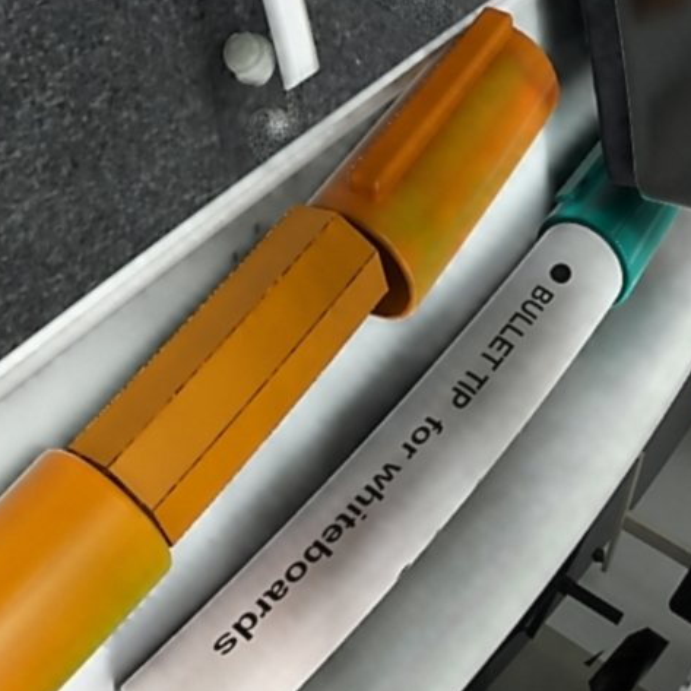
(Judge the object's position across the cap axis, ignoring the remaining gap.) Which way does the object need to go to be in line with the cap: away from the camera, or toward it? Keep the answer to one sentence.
It needs to go away from the camera.

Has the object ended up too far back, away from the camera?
No

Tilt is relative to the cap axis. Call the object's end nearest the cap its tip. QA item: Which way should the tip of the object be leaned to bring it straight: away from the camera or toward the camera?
The tip should be leaned 5° toward the camera.

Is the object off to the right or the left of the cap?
It's off to the left.
